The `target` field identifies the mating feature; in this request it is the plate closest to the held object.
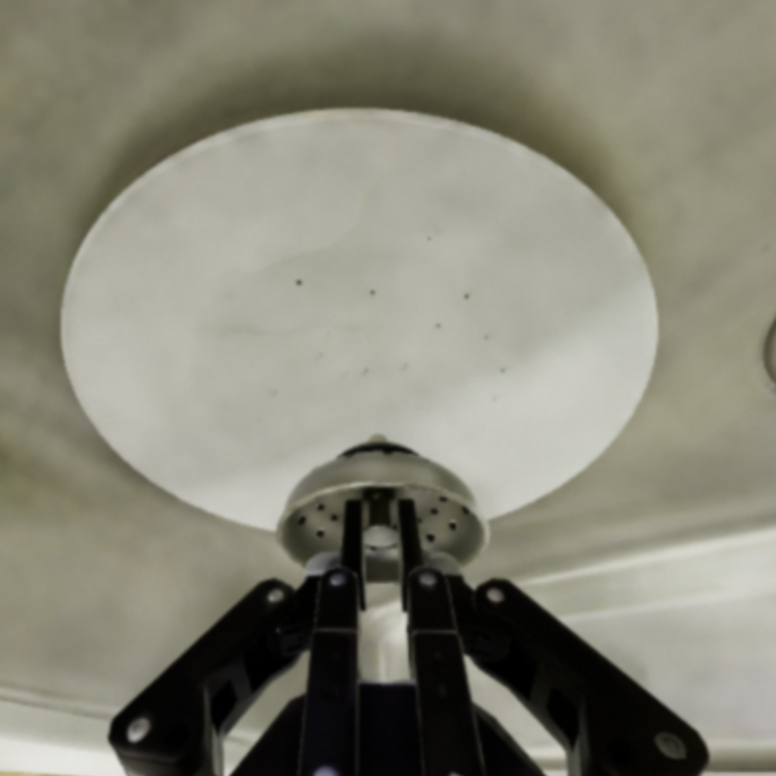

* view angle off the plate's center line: 50°
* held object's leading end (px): x=377, y=437
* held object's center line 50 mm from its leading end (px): x=380, y=539
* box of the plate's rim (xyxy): [92, 139, 644, 535]
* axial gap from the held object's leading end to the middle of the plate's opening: 2.4 mm
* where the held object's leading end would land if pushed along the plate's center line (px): x=377, y=433
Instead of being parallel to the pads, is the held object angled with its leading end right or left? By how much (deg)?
0°
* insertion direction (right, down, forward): [0.06, -0.78, 0.62]
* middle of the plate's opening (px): x=356, y=418
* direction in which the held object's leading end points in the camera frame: [0.05, -0.77, 0.64]
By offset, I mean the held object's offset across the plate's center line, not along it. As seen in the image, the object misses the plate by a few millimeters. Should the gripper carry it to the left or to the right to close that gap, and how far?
To the left, 9.2 mm
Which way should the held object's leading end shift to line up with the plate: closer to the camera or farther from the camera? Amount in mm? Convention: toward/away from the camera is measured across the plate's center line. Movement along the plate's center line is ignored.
closer, 10.2 mm
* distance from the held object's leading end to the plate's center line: 13.7 mm
